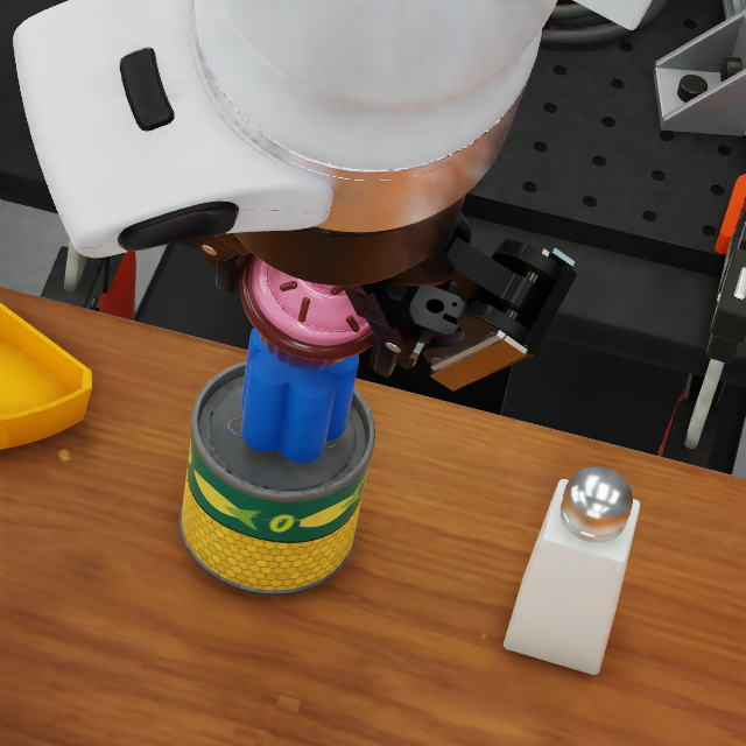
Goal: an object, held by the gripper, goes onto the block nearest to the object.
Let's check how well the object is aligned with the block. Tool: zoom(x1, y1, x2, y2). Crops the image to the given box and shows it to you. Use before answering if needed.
zoom(190, 200, 420, 430)
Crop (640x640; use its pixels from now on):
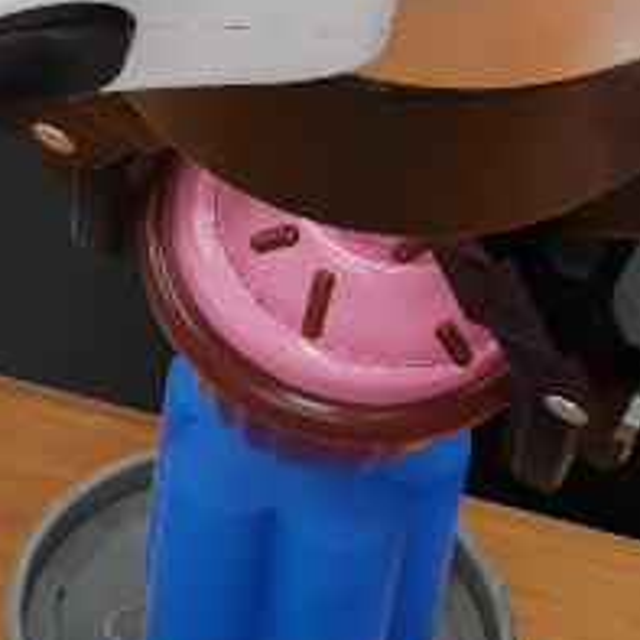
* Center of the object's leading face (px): [324, 359]
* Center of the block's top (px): [311, 424]
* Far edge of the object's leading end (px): [345, 243]
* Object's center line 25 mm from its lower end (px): [357, 251]
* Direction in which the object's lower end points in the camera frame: [-0.18, 0.49, 0.85]
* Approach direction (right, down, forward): [-0.13, 0.66, 0.74]
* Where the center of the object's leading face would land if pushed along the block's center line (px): [314, 424]

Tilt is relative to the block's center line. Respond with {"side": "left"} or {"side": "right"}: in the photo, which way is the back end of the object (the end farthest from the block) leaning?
{"side": "right"}

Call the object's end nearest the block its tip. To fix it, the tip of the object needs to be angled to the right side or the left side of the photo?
It needs to be angled to the right side.

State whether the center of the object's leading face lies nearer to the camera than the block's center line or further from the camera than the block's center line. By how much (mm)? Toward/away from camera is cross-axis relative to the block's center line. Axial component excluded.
0.0 mm

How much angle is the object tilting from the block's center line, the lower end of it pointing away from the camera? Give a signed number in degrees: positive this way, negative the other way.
12

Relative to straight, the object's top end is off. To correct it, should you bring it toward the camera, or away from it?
away
